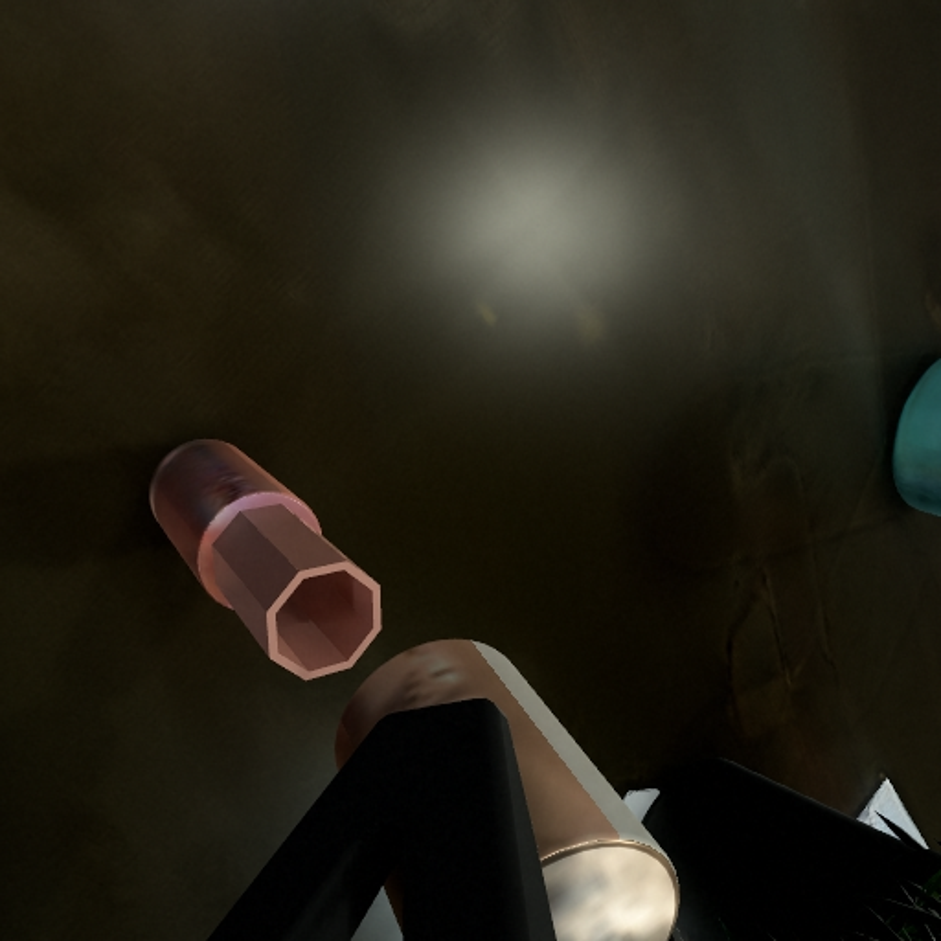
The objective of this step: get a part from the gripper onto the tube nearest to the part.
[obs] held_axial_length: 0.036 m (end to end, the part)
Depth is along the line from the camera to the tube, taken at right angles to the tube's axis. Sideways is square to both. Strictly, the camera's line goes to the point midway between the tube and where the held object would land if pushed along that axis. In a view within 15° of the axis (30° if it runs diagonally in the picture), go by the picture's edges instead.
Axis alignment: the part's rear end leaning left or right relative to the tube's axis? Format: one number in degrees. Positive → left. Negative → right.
9
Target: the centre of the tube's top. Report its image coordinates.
x=326, y=621
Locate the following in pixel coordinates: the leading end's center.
x=431, y=725
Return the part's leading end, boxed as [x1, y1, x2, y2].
[332, 636, 521, 808]
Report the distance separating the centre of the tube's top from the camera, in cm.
14.1 cm
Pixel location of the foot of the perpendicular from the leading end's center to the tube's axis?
x=427, y=728
